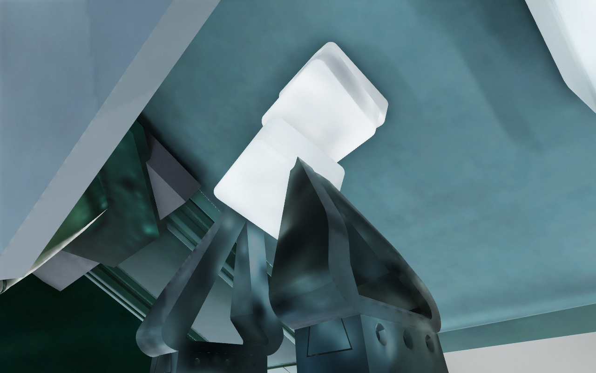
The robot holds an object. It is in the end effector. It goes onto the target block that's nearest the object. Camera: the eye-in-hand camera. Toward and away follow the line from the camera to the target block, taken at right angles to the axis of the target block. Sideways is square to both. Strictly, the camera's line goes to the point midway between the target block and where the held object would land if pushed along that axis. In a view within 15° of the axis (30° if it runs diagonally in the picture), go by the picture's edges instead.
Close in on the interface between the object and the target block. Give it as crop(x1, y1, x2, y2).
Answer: crop(200, 0, 460, 260)
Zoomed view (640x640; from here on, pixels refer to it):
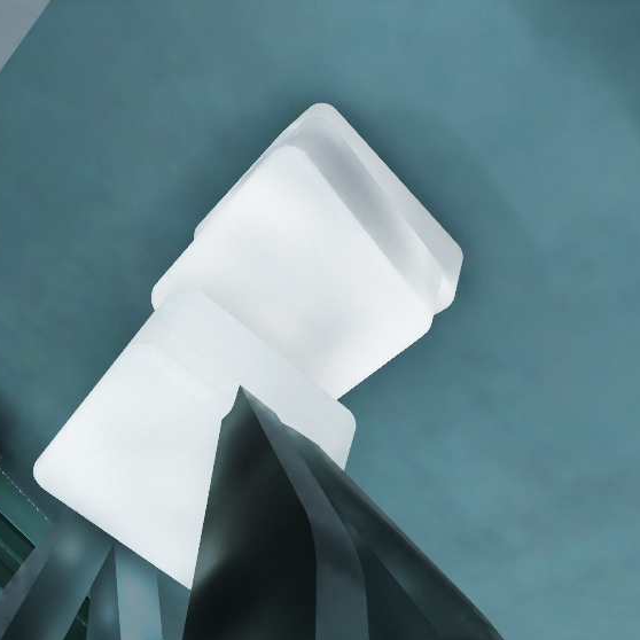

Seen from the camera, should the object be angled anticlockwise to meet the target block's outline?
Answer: No

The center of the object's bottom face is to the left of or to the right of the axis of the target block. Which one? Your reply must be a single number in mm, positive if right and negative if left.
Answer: -0.6

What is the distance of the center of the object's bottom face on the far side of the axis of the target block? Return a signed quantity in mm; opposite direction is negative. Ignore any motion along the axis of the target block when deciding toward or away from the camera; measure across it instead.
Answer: +23.0

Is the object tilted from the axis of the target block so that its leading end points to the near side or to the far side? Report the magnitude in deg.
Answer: 1° to the near side

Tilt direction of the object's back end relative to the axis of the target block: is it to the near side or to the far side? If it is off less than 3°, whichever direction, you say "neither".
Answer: neither

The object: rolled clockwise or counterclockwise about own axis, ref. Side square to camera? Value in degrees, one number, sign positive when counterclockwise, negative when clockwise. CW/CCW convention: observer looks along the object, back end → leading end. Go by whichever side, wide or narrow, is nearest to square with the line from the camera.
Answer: -12

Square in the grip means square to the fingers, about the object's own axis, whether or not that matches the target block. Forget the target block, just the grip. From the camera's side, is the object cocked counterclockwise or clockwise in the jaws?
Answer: counterclockwise

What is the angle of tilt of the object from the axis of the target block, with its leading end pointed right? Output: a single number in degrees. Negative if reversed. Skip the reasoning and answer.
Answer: -2

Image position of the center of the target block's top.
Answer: (283, 308)

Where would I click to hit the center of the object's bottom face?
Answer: (212, 416)

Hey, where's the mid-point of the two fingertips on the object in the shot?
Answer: (182, 427)

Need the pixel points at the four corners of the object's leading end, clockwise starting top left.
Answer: (181, 272), (366, 421), (238, 531), (76, 411)

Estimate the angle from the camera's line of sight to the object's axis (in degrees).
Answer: 39

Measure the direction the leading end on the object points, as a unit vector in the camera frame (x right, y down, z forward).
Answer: [0.27, -0.59, 0.76]

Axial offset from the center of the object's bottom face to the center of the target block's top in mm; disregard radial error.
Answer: 7.0 mm

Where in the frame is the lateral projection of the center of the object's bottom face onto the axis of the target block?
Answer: (272, 325)

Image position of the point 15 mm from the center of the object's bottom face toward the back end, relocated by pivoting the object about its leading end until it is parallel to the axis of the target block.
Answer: (184, 460)

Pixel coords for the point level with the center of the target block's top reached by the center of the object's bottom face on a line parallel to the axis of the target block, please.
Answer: (224, 397)

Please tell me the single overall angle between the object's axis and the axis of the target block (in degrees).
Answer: 3
